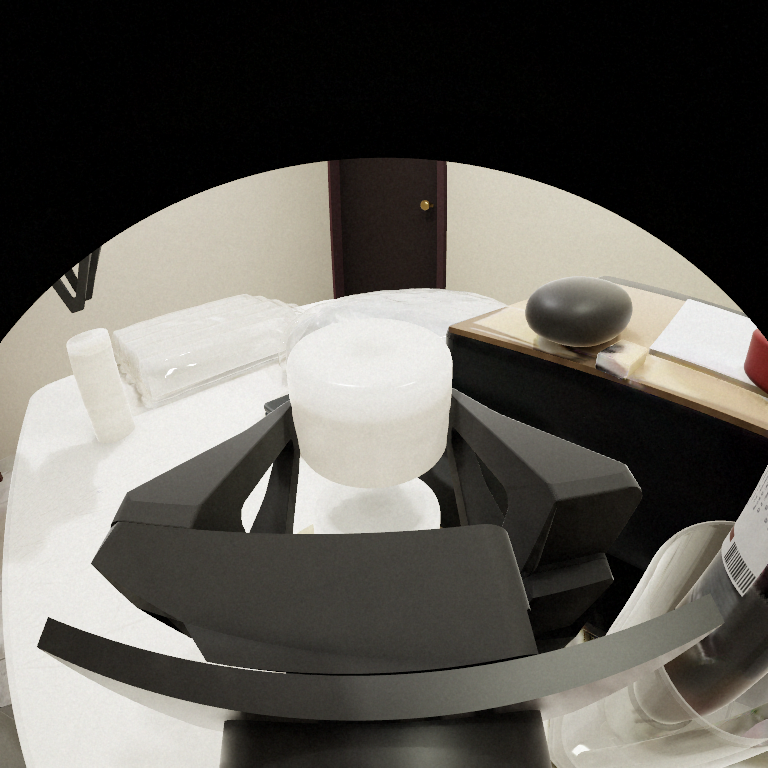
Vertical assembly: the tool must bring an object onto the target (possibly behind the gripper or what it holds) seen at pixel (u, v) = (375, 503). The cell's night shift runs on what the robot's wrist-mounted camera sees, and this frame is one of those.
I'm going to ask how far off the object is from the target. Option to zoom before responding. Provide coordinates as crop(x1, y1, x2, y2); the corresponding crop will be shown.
crop(220, 230, 560, 570)
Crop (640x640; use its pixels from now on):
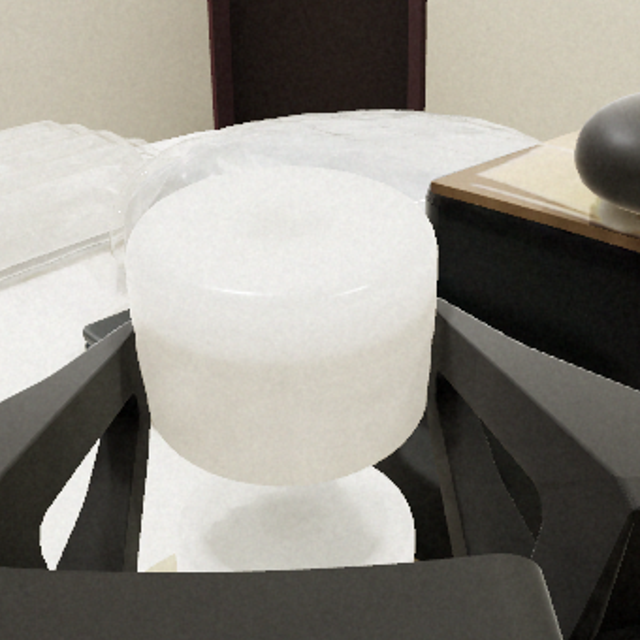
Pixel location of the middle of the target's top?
(293, 514)
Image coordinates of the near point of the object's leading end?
(292, 486)
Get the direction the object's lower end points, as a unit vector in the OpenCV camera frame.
[0.02, 0.84, 0.54]
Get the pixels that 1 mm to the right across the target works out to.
4.7
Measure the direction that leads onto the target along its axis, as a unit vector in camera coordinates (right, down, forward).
[0.02, 0.90, 0.44]
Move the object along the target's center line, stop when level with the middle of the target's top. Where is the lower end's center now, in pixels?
(292, 506)
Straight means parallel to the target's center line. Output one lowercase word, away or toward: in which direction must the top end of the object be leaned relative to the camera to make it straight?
away
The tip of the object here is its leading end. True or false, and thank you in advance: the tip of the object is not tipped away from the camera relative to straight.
False
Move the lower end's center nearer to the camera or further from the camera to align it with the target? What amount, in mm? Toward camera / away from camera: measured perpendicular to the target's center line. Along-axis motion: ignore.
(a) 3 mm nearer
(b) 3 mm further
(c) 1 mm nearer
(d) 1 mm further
a
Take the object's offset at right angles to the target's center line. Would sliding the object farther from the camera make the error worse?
Yes
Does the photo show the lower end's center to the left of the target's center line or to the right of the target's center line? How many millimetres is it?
0 mm
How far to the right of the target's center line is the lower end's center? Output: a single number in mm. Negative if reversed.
0
